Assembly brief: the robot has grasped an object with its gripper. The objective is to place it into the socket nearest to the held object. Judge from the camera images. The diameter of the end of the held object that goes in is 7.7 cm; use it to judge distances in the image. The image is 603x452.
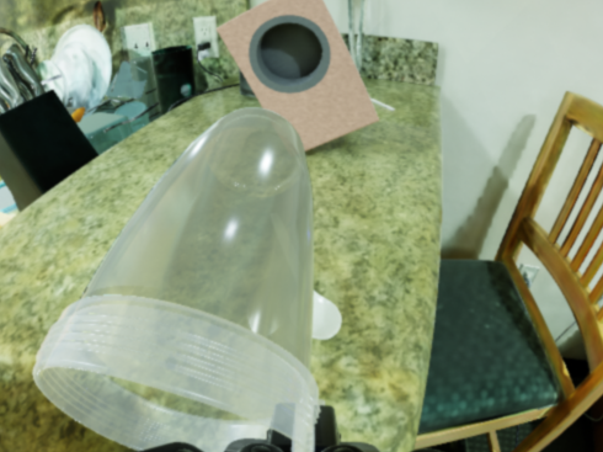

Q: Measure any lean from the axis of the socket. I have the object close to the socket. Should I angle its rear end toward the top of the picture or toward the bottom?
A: Top
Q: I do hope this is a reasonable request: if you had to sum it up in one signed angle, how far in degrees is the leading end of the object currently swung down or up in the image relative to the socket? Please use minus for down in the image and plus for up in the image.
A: +4°
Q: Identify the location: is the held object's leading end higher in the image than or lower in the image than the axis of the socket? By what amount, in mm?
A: 24 mm lower
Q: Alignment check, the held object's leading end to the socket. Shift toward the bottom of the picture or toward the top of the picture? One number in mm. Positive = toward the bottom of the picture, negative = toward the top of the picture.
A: -24
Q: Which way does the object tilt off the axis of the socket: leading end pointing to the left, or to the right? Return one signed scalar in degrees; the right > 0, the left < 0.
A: 2
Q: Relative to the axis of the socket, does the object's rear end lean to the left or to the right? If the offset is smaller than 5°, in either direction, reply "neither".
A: neither
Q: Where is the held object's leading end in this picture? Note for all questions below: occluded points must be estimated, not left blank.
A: x=256, y=149
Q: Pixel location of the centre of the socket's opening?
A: x=289, y=54
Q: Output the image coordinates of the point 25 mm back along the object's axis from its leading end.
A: x=249, y=169
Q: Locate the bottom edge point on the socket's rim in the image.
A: x=289, y=86
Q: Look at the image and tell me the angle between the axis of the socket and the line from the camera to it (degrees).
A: 12
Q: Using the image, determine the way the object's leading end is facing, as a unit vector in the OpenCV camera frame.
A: [0.12, -0.63, 0.77]
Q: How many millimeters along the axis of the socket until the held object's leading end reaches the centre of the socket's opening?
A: Unclear from nearly end-on: about 204 to 250 mm. A side view would settle it.
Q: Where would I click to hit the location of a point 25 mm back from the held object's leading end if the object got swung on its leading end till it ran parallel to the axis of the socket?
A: x=250, y=166
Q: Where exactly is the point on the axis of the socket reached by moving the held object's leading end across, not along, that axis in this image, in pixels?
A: x=266, y=117
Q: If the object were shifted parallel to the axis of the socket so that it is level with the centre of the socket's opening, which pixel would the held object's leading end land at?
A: x=283, y=74
